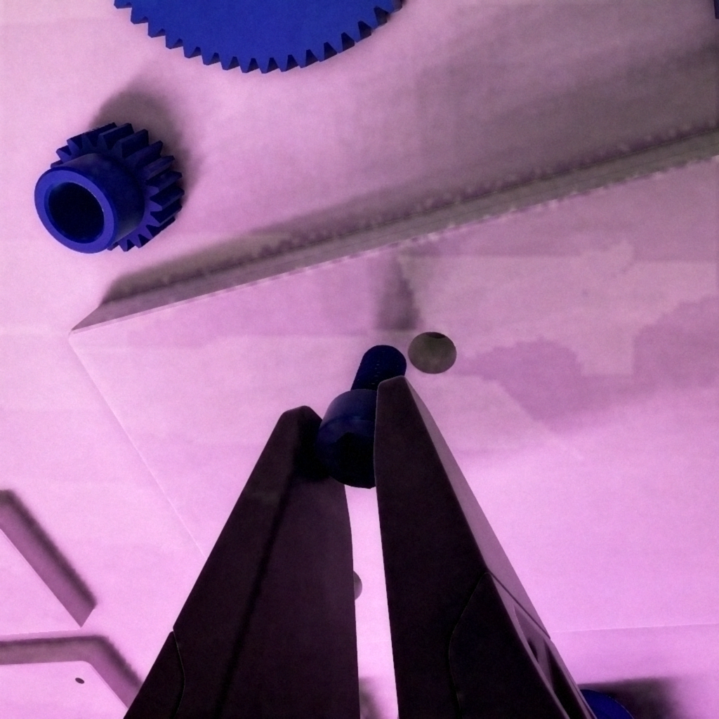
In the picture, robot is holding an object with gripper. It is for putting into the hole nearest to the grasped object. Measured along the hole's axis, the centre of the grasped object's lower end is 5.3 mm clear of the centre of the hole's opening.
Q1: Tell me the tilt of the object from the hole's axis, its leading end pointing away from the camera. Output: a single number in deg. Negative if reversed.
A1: 4.2

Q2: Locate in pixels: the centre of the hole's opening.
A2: [432, 353]

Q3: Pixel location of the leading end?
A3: [384, 363]

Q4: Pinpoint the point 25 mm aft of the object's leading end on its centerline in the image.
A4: [358, 440]

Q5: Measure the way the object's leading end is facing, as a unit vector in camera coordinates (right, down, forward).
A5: [0.19, -0.45, 0.87]

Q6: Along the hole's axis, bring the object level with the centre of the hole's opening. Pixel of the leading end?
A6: [388, 349]
